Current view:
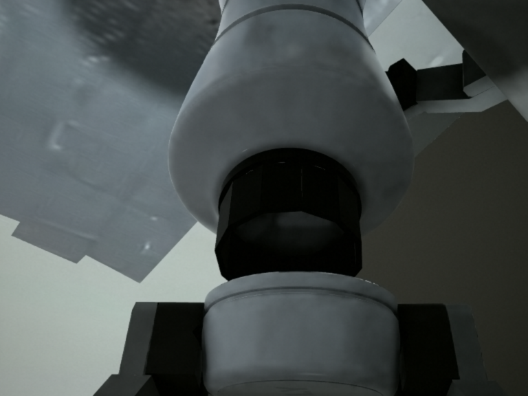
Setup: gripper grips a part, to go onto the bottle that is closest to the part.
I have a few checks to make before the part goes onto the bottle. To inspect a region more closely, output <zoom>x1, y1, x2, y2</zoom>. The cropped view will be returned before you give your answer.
<zoom>120, 96, 420, 396</zoom>
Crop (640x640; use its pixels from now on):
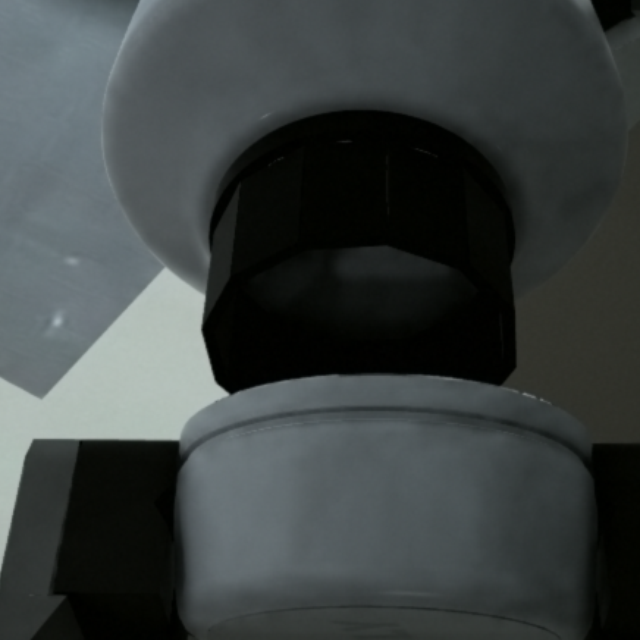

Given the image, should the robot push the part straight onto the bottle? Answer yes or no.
No. Tilt the part's tail end 18.7° towards the camera, pivoting on its leading end. Shift the part 2.6 mm left and 2.7 mm away from the camera. Then push it straight on.
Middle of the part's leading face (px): [384, 445]
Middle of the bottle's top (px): [359, 348]
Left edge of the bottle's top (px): [201, 346]
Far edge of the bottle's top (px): [360, 444]
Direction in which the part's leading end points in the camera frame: [0.03, -0.88, 0.47]
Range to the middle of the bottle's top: 14.2 cm
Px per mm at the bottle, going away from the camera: 6.1
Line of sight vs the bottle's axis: 49.0°
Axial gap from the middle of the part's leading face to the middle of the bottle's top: 14.9 mm
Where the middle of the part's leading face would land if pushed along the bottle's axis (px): [383, 331]
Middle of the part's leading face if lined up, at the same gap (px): [358, 461]
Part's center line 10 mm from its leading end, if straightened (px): [384, 532]
